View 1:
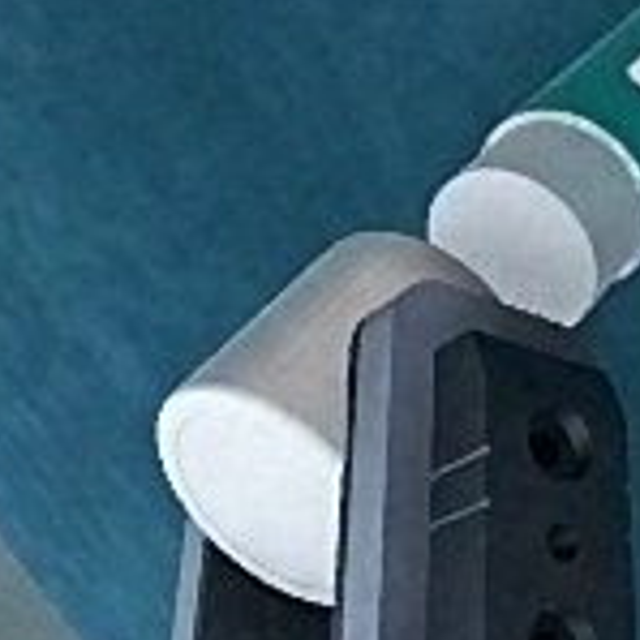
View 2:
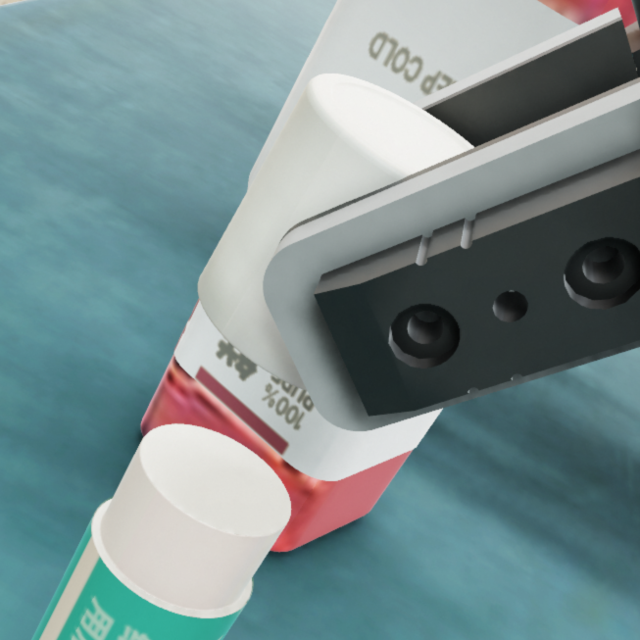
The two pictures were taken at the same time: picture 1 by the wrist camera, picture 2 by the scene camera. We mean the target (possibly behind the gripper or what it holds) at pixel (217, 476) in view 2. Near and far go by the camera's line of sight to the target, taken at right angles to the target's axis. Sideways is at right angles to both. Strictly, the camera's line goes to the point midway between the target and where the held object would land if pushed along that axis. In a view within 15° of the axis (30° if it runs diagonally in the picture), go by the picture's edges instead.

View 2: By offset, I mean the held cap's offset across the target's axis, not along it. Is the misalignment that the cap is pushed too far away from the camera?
Yes
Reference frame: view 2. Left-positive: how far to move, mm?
-1.2 mm
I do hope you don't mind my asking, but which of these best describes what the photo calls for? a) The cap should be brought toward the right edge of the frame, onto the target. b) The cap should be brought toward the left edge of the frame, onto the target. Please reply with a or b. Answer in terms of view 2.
a
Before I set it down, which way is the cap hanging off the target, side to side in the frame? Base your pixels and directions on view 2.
Left
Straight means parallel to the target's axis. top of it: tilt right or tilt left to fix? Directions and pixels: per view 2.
left
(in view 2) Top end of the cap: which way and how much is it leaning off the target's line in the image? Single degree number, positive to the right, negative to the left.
3°
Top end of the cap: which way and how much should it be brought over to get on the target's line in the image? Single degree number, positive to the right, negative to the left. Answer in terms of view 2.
-3°
